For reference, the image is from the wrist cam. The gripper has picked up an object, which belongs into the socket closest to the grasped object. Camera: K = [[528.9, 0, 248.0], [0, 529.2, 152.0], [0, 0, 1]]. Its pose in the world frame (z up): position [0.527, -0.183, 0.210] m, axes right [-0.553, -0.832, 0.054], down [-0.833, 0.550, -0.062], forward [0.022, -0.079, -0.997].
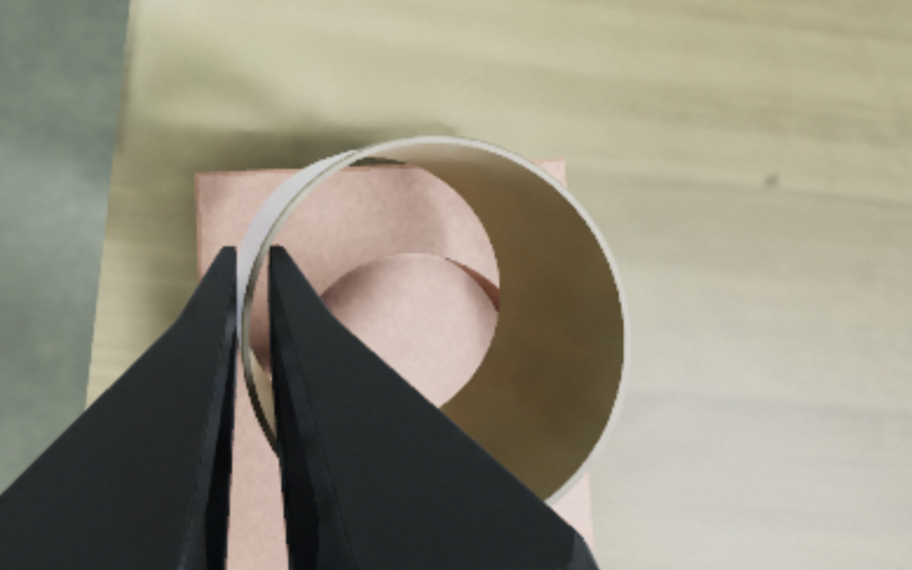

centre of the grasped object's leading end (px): [370, 289]
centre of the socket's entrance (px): [414, 382]
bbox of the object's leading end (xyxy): [233, 152, 504, 432]
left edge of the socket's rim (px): [287, 384]
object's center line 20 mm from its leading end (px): [393, 304]
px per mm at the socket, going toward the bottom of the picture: 3.2
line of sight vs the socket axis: 27 degrees
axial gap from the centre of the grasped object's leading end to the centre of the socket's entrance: 15.7 mm
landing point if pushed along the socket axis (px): [357, 279]
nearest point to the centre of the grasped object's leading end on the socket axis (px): [434, 402]
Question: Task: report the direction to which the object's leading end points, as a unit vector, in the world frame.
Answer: [-0.01, 0.01, -1.00]
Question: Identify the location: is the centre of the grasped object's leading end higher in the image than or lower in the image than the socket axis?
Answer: higher
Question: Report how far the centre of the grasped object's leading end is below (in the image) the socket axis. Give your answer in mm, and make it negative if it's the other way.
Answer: -32.2
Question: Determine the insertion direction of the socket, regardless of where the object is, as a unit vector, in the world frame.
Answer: [0.00, 0.00, -1.00]
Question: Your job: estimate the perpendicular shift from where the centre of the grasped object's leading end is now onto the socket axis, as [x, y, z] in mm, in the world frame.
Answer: [-36.8, 2.8, 0.0]
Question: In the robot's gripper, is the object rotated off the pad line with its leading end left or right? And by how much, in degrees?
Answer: 3 degrees left
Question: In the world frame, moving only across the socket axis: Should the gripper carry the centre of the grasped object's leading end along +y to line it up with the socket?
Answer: yes
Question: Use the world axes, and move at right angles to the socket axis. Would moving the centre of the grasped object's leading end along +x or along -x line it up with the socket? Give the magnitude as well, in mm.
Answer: 36.8 mm -x
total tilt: 1 degree
